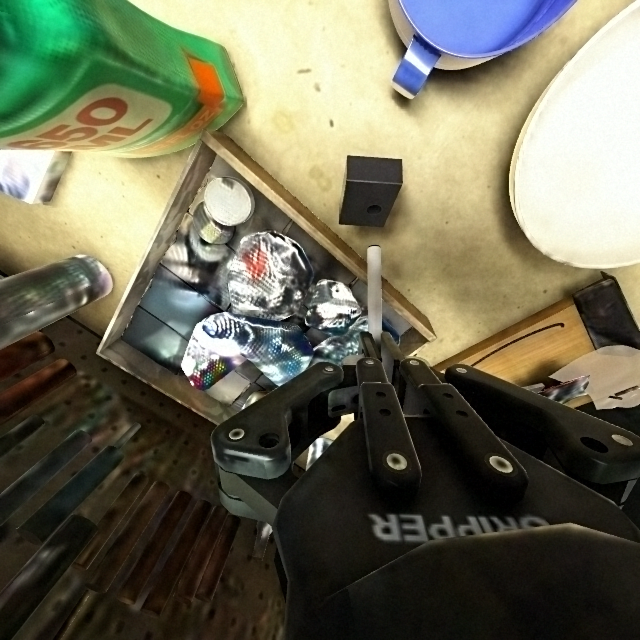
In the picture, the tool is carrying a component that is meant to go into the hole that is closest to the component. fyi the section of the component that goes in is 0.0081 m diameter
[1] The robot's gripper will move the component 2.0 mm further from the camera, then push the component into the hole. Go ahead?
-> No. Tilt the component's tail end 7° nearer to the camera, pivoting on its leading end. Then make that move, and slide it straight in.

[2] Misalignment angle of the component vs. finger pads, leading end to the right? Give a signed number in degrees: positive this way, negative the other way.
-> 0
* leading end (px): (374, 246)
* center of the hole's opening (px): (374, 209)
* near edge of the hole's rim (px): (374, 205)
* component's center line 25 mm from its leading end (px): (374, 286)
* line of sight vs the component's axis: 67°
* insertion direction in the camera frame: [0.05, -0.96, 0.26]
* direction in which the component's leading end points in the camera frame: [0.02, -0.99, 0.14]

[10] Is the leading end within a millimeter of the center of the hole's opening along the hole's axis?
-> no
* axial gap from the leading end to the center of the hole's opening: 28.0 mm
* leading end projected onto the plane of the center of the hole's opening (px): (374, 207)
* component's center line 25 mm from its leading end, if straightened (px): (374, 284)
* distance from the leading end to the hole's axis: 2.0 mm
